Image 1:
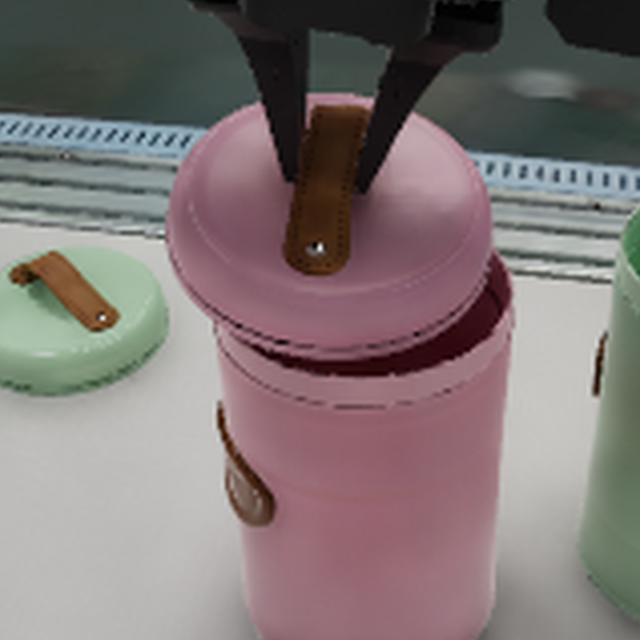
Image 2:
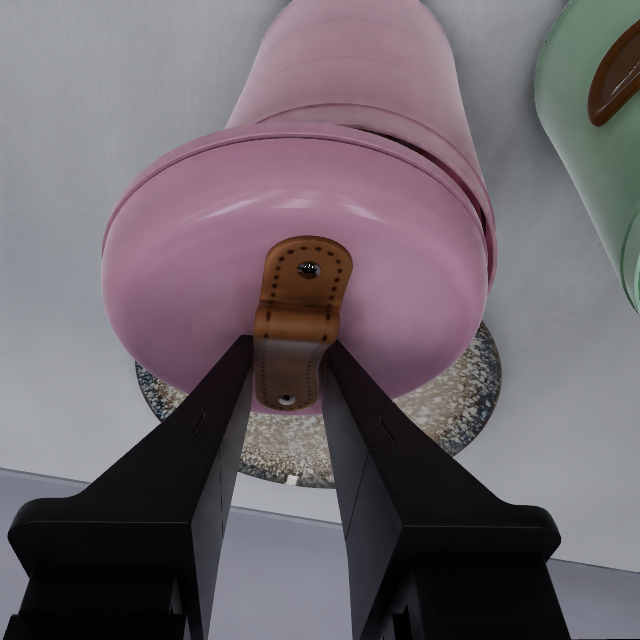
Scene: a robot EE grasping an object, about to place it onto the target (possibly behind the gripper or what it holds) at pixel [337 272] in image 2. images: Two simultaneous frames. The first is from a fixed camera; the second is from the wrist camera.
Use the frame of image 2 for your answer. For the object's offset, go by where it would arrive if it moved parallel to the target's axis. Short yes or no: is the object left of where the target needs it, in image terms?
Yes
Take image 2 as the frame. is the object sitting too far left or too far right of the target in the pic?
too far left
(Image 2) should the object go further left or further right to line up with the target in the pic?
further right
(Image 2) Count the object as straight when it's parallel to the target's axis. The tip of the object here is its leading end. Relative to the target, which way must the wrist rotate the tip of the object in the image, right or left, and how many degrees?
Right, 6.2 degrees
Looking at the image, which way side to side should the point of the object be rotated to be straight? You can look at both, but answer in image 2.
Right
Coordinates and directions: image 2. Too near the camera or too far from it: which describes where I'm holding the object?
Too near the camera.
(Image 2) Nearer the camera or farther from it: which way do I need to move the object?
Farther from it.
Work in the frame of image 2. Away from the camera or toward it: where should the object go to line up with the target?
Away from it
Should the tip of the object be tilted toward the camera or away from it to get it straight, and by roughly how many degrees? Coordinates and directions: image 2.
Away from the camera, 10.7°
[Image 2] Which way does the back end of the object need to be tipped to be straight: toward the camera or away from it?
The back end needs to be tipped toward the camera.
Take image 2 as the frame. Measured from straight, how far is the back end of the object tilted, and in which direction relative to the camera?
10.7°, away from the camera
